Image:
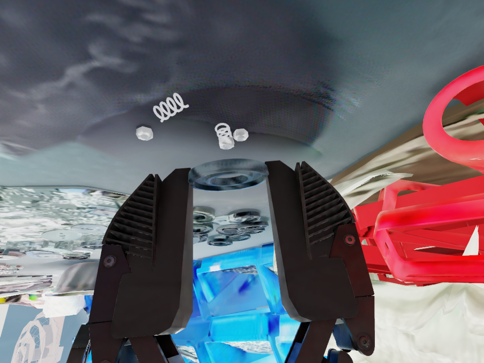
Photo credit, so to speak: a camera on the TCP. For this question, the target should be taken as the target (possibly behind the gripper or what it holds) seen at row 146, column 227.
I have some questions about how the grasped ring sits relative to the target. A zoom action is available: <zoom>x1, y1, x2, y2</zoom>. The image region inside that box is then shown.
<zoom>160, 90, 300, 230</zoom>
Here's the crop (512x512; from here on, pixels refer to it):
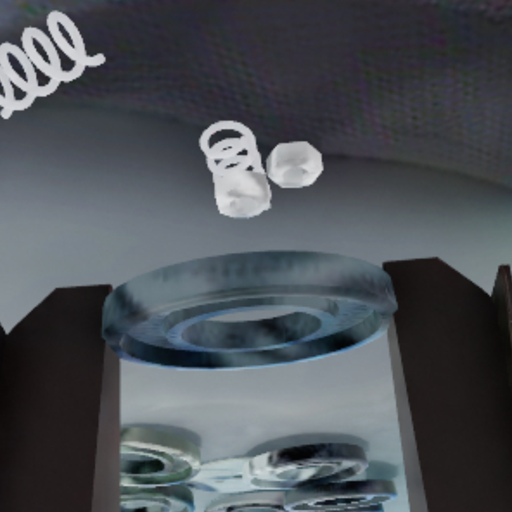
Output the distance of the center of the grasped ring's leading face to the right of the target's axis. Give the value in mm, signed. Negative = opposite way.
-1
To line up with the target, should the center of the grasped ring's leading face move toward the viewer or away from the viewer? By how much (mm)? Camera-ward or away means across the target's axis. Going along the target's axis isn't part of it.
Away, 2 mm
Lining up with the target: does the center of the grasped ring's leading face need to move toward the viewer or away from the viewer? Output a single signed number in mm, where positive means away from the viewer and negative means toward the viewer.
2
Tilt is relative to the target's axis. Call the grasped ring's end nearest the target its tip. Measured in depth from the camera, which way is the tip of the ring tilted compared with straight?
Toward the camera
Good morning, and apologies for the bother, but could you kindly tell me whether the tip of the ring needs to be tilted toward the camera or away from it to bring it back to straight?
Away
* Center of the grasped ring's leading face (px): (249, 301)
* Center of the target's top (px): (244, 205)
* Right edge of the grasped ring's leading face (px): (392, 288)
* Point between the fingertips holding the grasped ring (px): (248, 268)
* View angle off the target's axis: 57°
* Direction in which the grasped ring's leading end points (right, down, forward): [-0.10, -0.96, 0.25]
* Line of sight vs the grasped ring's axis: 73°
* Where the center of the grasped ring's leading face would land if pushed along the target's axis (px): (241, 197)
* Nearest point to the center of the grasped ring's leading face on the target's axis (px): (253, 307)
